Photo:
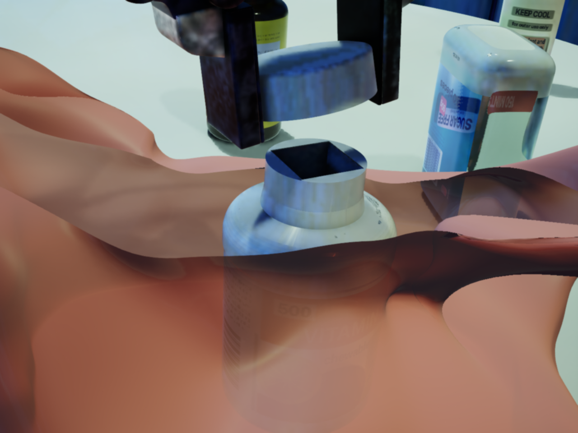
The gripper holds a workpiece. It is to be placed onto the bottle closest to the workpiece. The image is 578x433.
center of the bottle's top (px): (316, 159)
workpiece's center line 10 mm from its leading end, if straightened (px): (310, 65)
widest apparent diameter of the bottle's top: 102 px
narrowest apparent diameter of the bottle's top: 44 px
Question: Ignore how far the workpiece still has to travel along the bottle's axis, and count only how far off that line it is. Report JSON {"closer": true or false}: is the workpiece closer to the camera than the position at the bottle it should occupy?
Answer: {"closer": true}
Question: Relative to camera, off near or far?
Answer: Near
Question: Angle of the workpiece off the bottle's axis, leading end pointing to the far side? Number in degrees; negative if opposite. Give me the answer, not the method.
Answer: -7
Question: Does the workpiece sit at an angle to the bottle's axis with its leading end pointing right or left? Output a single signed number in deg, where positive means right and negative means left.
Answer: +13
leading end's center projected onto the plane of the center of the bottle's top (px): (302, 165)
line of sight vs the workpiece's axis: 76°
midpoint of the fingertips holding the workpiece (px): (305, 115)
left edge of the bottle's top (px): (265, 154)
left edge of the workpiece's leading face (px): (239, 110)
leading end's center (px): (307, 99)
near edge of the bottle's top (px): (314, 182)
